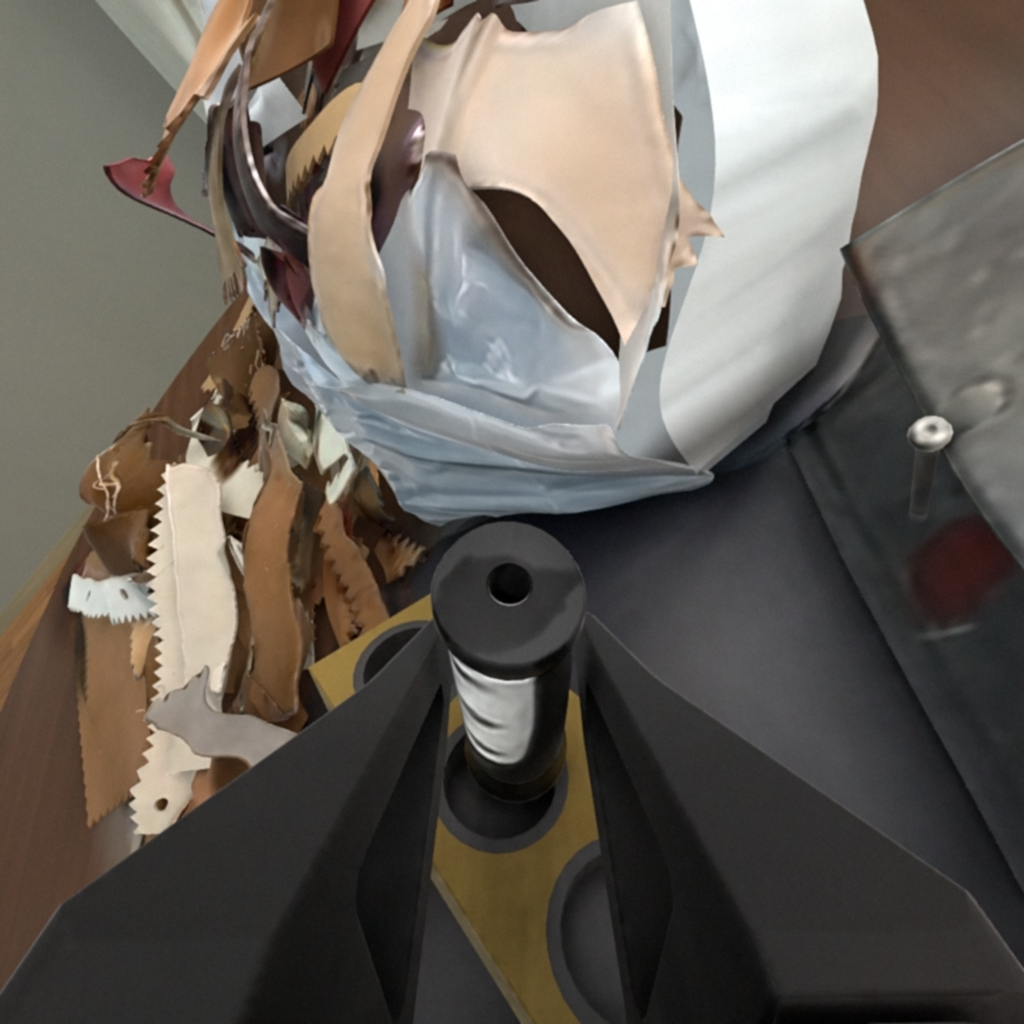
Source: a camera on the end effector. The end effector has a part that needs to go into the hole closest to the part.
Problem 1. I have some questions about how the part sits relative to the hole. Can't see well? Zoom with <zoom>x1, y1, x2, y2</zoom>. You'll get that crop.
<zoom>180, 440, 650, 910</zoom>
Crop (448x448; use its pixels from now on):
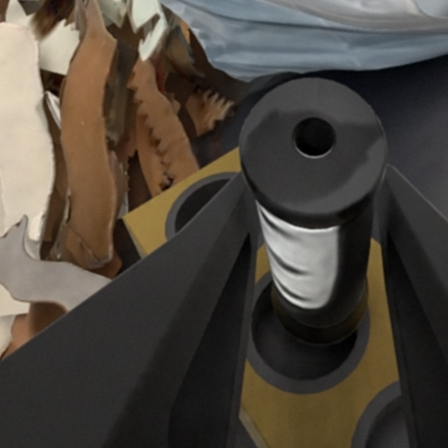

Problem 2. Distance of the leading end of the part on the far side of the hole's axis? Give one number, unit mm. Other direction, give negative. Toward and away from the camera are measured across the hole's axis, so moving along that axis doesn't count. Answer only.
6.0

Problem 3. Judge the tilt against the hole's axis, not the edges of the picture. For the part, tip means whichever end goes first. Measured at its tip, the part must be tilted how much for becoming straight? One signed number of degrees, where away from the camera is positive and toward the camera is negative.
-8°

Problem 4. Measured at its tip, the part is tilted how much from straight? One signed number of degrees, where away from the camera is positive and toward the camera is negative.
+8°

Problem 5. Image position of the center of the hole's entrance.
(305, 317)

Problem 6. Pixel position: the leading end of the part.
(319, 292)

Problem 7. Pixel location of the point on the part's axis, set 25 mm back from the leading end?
(319, 261)

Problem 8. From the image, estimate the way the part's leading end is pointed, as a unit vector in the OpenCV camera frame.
[0.02, 0.67, 0.74]

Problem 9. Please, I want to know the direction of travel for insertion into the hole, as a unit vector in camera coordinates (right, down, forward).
[0.01, 0.77, 0.64]

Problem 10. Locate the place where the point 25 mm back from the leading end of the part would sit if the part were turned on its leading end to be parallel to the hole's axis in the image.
(319, 248)

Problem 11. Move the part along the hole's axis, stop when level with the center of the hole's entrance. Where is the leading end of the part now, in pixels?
(320, 296)
